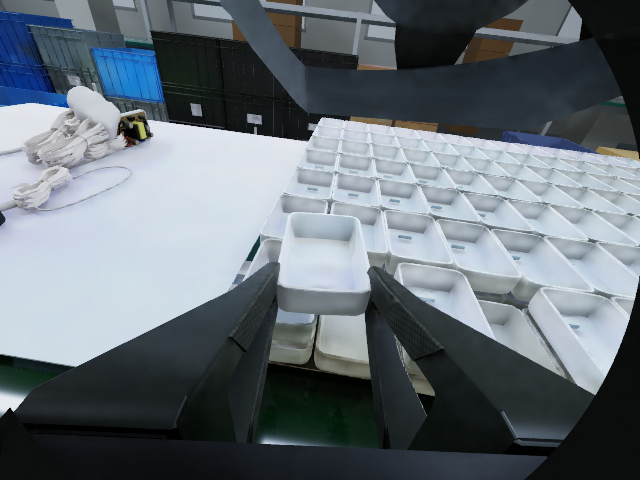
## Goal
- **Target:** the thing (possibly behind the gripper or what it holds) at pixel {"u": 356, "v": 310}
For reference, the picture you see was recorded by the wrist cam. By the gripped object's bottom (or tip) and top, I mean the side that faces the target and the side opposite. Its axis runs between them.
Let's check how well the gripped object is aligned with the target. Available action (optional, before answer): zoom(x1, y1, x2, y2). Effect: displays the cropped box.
zoom(200, 150, 490, 440)
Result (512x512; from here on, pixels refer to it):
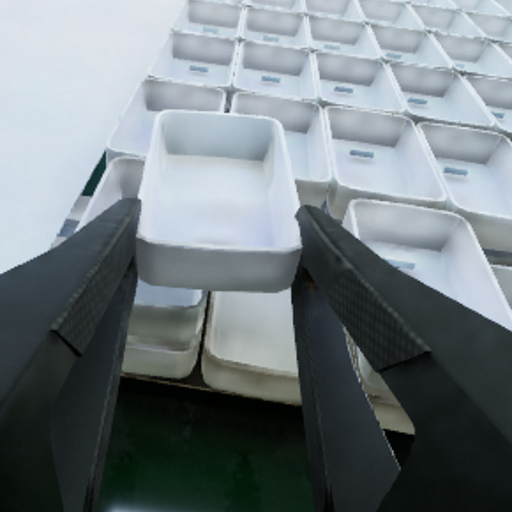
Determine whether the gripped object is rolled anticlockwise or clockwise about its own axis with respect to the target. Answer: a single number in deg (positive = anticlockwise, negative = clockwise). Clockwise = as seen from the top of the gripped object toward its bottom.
6.0
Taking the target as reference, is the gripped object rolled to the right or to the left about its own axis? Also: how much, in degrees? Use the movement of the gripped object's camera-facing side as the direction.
6.0° right
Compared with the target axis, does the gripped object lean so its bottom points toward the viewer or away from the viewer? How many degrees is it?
0.5° toward
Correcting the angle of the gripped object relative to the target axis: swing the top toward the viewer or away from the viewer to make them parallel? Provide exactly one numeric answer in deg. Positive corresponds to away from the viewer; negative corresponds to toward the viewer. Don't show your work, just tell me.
-0.5
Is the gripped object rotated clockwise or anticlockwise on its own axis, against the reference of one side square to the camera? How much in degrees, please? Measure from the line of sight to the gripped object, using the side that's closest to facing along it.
3.9° anticlockwise
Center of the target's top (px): (275, 283)
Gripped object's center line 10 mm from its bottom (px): (217, 189)
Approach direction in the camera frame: [-0.10, 0.81, 0.58]
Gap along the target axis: 23 mm
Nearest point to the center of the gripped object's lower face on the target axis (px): (290, 231)
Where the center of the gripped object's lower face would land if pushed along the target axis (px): (206, 270)
